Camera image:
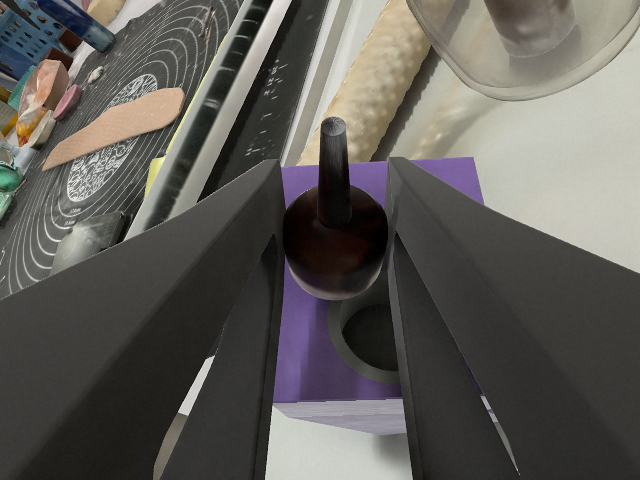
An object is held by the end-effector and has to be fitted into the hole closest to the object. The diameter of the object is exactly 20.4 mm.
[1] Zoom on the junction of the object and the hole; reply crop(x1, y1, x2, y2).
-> crop(160, 100, 520, 460)
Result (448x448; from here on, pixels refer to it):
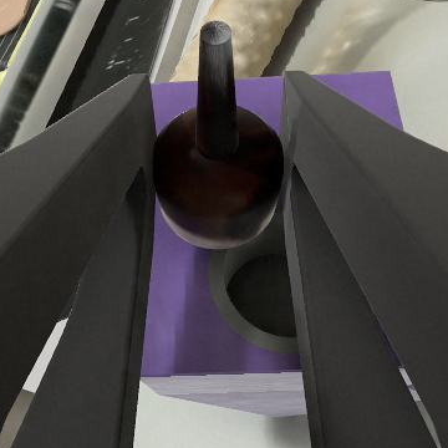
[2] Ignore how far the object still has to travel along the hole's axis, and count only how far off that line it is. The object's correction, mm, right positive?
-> 13.4 mm
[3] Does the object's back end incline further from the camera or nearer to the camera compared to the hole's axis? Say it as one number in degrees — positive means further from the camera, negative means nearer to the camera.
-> -1
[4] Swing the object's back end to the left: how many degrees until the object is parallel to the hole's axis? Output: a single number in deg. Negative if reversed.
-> +1
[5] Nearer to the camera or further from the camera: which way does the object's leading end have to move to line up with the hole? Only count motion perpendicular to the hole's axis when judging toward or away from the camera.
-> nearer
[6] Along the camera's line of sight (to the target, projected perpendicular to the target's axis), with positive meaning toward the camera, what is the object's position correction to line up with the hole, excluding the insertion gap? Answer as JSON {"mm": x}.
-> {"mm": 10.1}
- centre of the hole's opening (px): (287, 271)
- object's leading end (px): (217, 196)
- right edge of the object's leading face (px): (276, 202)
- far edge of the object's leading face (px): (224, 145)
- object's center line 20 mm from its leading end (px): (216, 138)
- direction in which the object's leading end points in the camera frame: [0.04, 0.45, 0.89]
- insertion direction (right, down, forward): [0.05, 0.45, 0.89]
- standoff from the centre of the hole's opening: 6.3 mm
